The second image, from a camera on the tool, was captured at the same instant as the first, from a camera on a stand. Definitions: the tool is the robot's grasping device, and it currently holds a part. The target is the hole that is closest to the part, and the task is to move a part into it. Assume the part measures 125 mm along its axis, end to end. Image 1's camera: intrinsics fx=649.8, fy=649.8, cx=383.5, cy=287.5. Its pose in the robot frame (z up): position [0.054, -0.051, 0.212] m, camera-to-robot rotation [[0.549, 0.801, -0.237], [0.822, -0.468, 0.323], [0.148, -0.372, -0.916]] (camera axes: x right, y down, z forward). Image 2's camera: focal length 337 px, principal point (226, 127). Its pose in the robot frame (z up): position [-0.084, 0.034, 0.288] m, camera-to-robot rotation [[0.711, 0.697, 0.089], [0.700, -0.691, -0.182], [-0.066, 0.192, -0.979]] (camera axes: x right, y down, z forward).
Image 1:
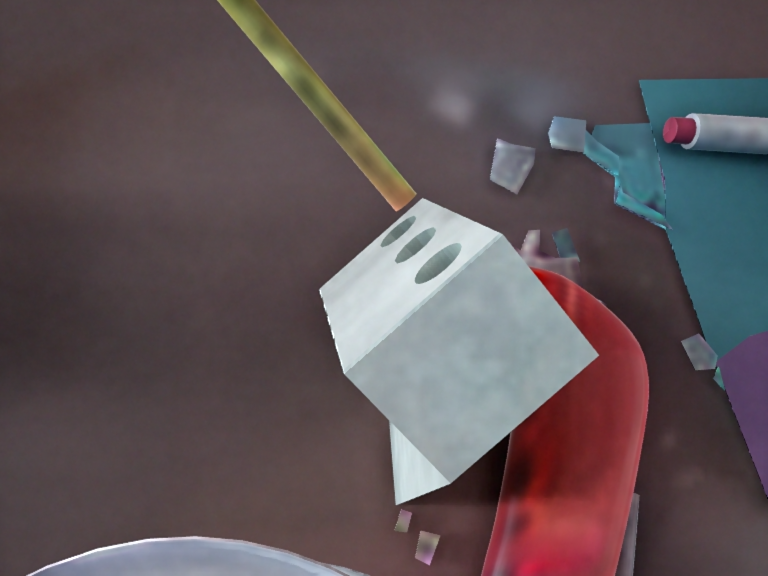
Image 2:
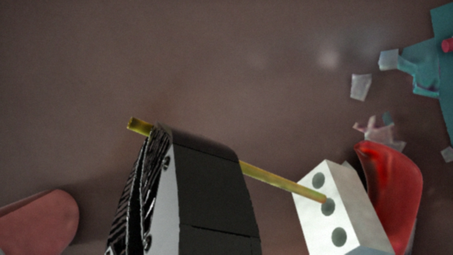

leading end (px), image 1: (406, 202)
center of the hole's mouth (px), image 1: (415, 245)
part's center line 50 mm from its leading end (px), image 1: (249, 14)
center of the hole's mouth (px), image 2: (327, 206)
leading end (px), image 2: (323, 199)
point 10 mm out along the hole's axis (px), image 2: (316, 203)
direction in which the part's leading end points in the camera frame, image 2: [0.84, 0.37, 0.40]
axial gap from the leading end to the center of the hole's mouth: 8.5 mm
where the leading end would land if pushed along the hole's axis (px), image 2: (332, 202)
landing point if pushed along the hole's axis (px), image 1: (430, 231)
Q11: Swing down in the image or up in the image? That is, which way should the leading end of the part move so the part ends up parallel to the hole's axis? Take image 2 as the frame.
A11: up
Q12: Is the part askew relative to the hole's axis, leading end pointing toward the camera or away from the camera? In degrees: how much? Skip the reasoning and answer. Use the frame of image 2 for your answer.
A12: toward, 2 deg
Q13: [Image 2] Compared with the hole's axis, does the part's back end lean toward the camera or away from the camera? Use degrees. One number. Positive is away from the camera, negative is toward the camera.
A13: 2
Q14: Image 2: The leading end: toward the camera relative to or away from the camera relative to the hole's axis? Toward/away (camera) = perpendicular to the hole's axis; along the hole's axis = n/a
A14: toward
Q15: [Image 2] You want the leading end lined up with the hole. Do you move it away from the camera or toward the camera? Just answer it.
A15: away
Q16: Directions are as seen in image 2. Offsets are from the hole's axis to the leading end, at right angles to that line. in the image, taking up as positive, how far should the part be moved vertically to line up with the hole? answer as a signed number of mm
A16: -3.7 mm
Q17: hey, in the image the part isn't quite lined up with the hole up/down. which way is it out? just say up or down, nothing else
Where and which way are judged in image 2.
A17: up
